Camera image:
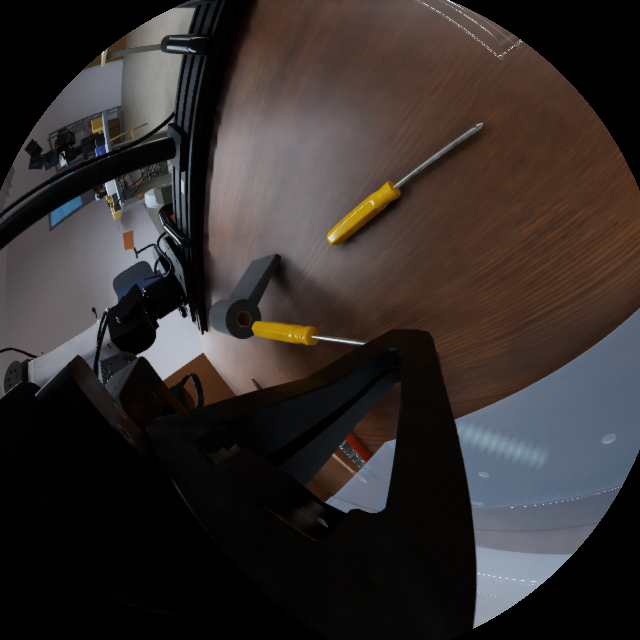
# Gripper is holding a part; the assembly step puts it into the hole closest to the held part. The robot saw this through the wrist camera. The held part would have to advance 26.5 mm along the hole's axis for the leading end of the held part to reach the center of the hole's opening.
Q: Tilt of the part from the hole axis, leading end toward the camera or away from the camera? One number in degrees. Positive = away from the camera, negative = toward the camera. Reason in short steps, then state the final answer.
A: Leading end at (257, 328)
50 mm back along its center line: (309, 336)
If it were straight, that would be at (308, 338)
The difference has a component of 1.1 px away from the camera
At about 1.67 px/mm, that's 1.1 / 1.67 = 0.7 mm
Its rear end leans asin(0.7 / 50) = 1° that way, so its leading end points toward the camera
Answer: -1
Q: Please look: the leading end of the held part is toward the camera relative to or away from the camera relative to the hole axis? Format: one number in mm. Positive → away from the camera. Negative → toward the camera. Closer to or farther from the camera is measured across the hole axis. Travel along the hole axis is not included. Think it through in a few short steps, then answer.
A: Leading end at (257, 328), hole at (244, 319)
Gap along the axis ≈ 26.5 mm
Pushed straight in, it lands at (240, 324)
Its miss has a component of 2.7 px toward the camera
Scale that way ≈ 1.25 px/mm
Offset = 2.7 / 1.25 = 2.2 mm
Answer: -2.2
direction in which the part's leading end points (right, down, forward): [-0.69, -0.04, 0.73]
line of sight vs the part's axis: 29 degrees
